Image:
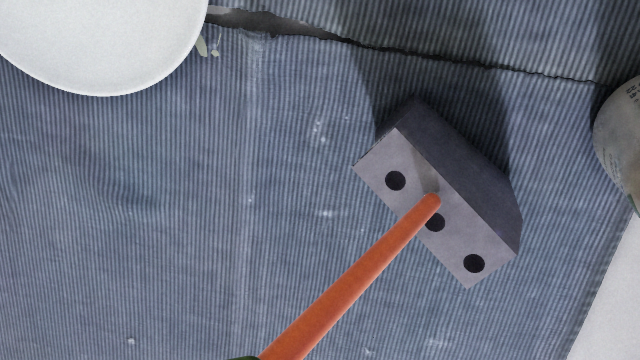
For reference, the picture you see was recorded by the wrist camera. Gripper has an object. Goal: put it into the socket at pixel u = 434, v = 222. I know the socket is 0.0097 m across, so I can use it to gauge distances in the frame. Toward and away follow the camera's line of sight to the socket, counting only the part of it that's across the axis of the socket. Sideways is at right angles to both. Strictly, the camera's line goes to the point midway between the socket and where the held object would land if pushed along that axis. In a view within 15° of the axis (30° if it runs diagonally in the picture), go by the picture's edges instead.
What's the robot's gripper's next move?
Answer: Swing the object's tail end 6° right and 2° to the far side, pivoting on its leading end. Shift the object 5.0 mm right and 10.7 mm to the far side. Then slide it straight in.

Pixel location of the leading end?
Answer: (432, 200)

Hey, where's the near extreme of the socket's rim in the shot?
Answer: (439, 213)

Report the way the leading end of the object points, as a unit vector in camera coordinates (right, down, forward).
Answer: [0.43, -0.25, 0.87]

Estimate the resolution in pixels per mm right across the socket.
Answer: 2.2

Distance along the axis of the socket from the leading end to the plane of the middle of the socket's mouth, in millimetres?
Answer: 3.2 mm

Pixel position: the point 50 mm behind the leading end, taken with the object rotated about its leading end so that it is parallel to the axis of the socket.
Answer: (407, 248)

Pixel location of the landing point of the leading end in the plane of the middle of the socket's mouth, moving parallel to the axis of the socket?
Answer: (434, 198)
